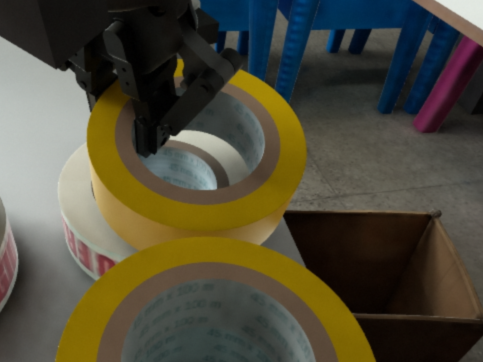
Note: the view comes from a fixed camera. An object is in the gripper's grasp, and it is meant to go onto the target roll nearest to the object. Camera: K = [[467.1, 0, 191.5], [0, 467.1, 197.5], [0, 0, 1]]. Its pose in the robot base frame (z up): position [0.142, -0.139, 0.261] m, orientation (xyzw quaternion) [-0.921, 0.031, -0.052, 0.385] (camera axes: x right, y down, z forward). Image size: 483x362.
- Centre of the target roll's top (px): (161, 180)
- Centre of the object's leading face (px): (191, 175)
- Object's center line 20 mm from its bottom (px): (194, 157)
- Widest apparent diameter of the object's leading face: 196 px
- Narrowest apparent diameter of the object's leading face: 160 px
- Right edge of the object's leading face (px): (287, 184)
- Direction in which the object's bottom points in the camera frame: [-0.10, 0.54, 0.84]
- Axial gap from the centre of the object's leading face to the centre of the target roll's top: 16.0 mm
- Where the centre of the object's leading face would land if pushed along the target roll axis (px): (189, 193)
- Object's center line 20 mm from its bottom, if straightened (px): (193, 152)
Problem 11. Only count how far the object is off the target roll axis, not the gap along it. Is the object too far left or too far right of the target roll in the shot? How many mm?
Right, 20.2 mm
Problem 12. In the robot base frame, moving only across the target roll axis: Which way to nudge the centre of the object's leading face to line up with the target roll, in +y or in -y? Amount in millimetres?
12.9 mm +y
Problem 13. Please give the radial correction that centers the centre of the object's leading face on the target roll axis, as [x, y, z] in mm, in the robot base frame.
[-18.9, 12.9, 0.0]
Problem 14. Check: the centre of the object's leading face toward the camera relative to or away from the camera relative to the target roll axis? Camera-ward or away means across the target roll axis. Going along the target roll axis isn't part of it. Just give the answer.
Toward
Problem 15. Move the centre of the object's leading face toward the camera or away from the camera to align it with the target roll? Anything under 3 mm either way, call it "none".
Away
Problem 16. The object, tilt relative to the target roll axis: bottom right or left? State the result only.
Left
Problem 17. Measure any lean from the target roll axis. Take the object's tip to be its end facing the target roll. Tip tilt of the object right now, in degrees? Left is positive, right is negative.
+2°
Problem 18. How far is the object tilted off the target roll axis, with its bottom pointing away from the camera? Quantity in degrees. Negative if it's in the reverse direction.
13
